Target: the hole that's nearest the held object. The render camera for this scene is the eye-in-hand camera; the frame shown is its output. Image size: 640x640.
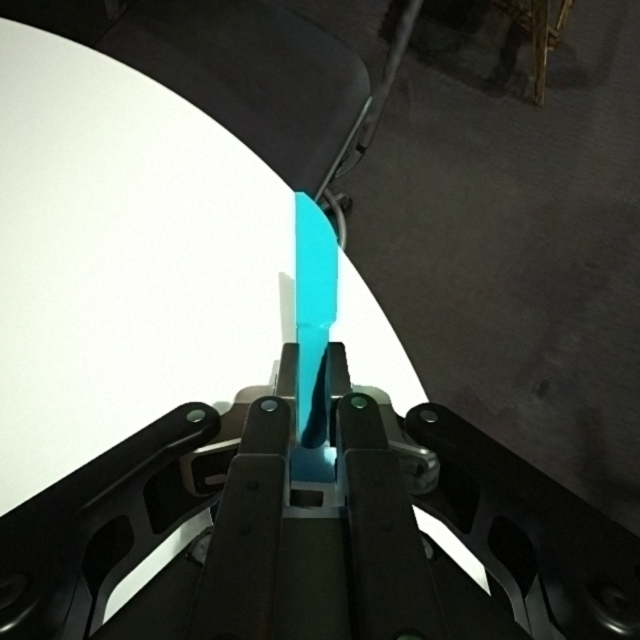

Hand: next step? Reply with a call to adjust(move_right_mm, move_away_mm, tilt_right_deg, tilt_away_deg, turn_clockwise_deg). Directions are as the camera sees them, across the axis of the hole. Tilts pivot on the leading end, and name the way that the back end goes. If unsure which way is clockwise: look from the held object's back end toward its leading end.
adjust(-4.1, -0.5, 0, -4, 11)

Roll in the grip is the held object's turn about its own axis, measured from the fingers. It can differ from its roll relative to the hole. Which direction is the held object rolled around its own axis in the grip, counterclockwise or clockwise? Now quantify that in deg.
Counterclockwise, 6°

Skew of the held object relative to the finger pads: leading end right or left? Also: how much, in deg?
Right, 1°

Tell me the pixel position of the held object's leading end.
(311, 447)

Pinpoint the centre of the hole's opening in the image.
(302, 497)

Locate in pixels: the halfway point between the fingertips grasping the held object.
(314, 364)

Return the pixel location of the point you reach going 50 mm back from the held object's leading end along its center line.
(312, 337)

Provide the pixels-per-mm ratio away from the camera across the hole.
1.8

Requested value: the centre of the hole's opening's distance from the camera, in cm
18.0 cm

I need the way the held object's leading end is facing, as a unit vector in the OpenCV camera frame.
[-0.01, 0.97, 0.26]

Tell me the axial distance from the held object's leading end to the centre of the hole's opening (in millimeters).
27.1 mm

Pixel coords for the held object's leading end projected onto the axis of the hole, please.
(302, 448)

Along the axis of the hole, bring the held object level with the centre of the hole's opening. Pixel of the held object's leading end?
(311, 496)
